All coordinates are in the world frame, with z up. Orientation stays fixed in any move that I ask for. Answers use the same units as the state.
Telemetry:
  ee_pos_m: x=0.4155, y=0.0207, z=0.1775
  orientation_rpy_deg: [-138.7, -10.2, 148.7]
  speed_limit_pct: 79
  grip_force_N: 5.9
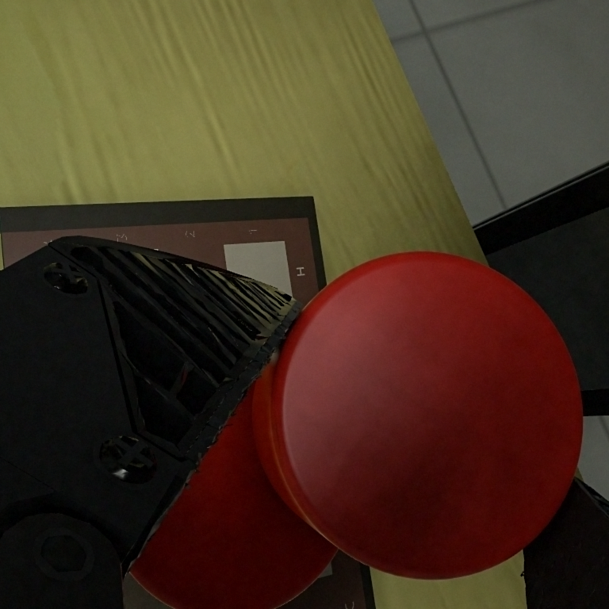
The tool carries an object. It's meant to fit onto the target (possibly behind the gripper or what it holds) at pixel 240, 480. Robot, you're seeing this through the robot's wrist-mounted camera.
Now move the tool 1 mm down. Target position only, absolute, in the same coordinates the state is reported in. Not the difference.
x=0.4155, y=0.0207, z=0.1765
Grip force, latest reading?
5.9 N
